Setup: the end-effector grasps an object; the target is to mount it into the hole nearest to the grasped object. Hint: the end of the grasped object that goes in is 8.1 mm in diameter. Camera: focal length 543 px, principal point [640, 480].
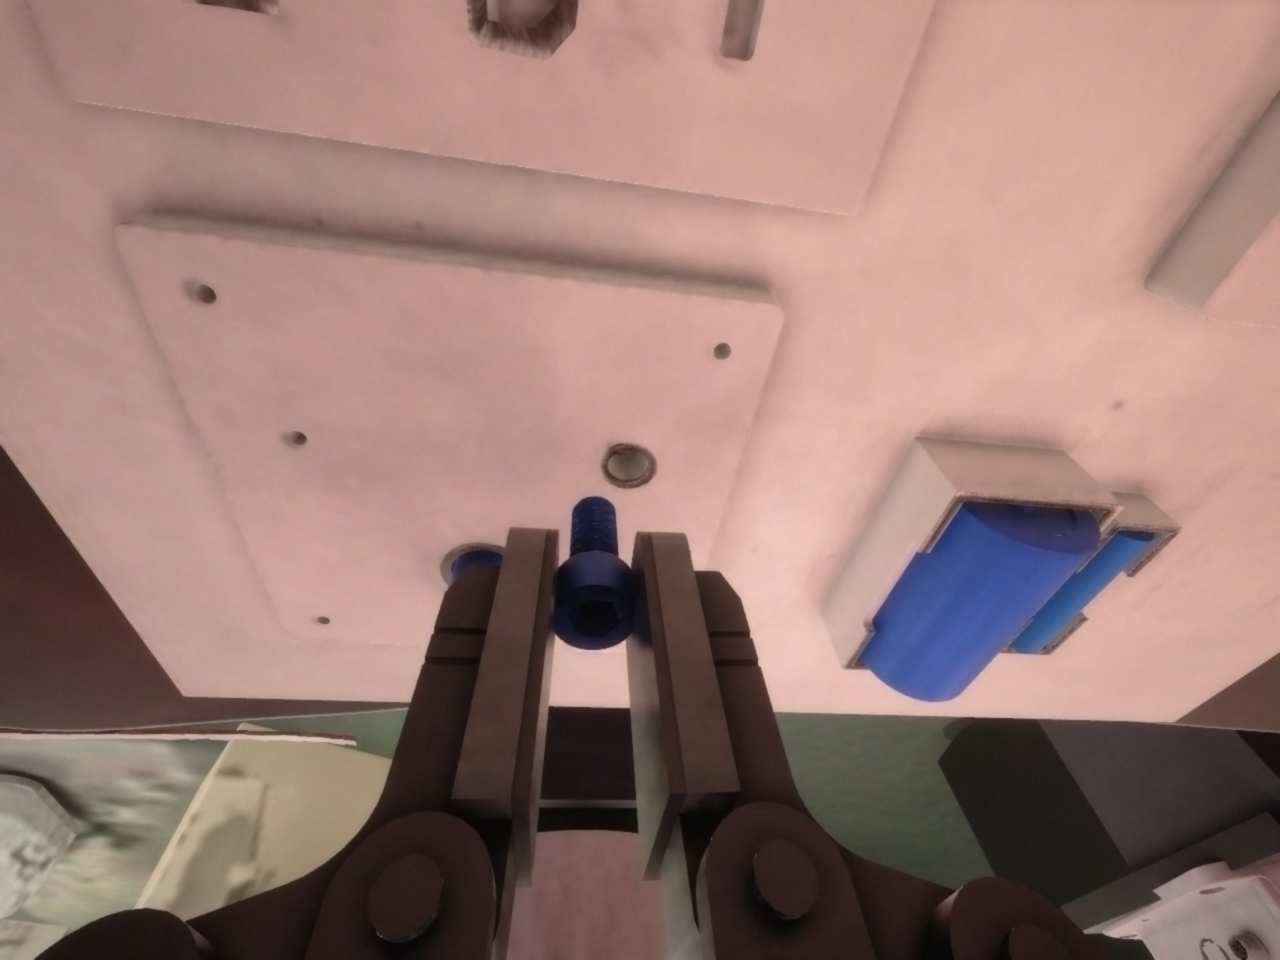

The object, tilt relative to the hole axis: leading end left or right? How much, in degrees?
left, 1 deg
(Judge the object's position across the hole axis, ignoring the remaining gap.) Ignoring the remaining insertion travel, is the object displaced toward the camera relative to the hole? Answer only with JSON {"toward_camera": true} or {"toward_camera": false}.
{"toward_camera": true}
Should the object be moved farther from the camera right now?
Yes
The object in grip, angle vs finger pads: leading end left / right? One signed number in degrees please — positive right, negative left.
0
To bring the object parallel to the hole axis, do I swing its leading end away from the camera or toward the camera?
toward
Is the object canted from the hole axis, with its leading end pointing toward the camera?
no
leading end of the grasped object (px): [593, 513]
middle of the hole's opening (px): [627, 466]
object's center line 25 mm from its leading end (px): [594, 605]
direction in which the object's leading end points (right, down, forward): [-0.08, -0.48, 0.87]
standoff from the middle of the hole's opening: 19.0 mm
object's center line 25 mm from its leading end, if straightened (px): [590, 625]
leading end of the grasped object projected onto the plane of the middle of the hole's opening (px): [595, 453]
